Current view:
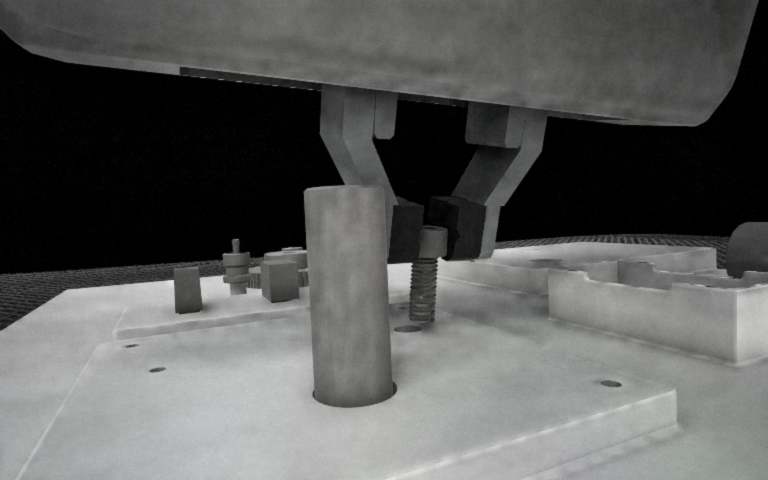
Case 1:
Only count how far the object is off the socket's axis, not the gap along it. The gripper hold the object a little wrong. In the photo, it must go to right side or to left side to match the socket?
Left side

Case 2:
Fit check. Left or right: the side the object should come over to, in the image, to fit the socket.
Left

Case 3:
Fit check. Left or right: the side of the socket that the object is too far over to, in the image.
Right

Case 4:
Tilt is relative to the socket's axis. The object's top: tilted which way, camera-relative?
Toward the camera.

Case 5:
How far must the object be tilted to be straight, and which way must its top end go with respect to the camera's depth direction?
5 degrees, top end away from the camera

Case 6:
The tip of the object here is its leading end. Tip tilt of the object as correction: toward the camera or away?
As correction, the tip should be tilted 5° toward the camera.

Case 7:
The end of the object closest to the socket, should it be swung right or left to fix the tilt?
It should be swung right.

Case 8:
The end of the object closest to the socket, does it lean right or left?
It leans left.
